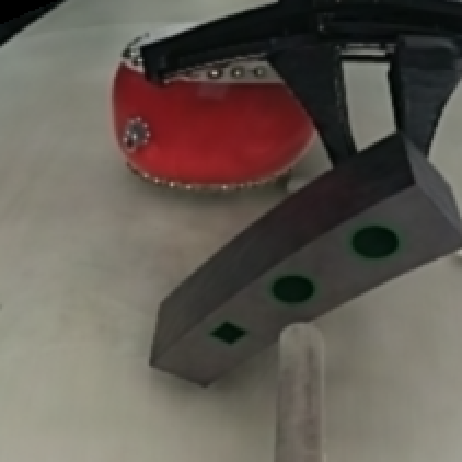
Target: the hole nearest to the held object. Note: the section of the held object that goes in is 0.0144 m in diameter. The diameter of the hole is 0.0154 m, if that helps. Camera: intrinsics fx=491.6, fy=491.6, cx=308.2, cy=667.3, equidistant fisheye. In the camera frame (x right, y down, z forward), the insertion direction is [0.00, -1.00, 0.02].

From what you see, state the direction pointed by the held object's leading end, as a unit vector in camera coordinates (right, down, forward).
[0.00, -0.98, 0.18]
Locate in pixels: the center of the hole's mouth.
(293, 289)
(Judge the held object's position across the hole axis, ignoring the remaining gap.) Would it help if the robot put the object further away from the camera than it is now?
Yes
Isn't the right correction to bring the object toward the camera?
No
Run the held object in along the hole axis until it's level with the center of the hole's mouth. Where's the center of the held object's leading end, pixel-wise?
(301, 285)
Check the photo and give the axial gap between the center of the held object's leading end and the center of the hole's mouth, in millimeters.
25.9 mm
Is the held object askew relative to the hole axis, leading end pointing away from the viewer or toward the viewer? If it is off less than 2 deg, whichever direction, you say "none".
away
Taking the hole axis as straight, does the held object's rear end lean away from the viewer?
no
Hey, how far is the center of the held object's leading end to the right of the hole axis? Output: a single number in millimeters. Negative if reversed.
3.0
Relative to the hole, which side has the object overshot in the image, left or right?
Right
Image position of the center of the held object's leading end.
(301, 334)
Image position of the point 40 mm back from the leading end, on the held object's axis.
(299, 420)
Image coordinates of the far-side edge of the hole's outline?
(293, 302)
